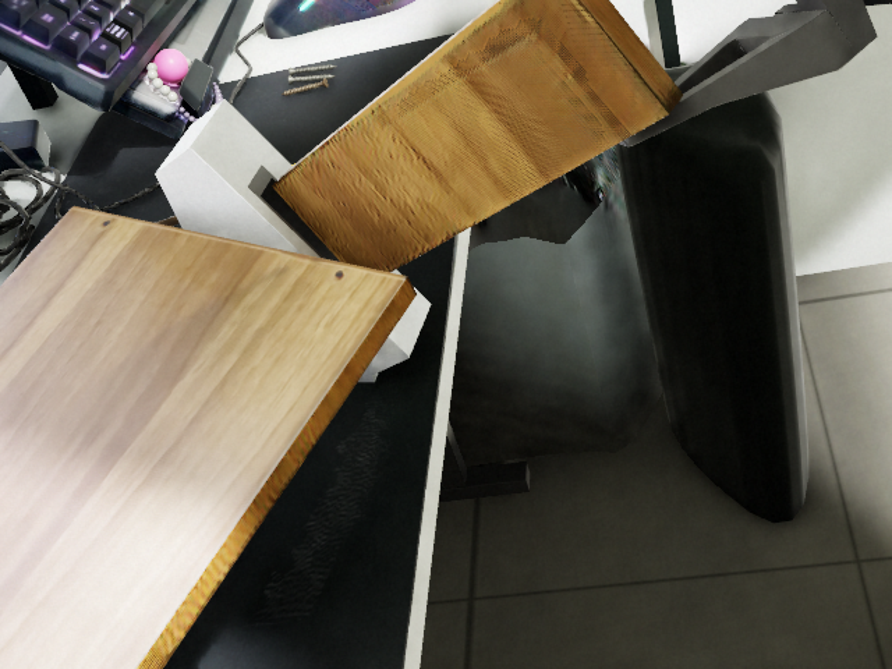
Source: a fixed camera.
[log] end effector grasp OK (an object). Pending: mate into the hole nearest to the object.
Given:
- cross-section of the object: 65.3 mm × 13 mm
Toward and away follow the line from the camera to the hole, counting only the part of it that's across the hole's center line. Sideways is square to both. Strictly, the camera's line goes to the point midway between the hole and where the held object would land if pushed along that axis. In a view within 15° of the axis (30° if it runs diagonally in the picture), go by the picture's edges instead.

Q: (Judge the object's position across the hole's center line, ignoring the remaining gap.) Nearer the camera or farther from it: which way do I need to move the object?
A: Nearer the camera.
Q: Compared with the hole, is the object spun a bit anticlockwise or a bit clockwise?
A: clockwise
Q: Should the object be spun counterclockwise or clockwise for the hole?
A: Counterclockwise
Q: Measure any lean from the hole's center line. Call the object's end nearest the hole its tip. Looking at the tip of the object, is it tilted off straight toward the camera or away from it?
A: Away
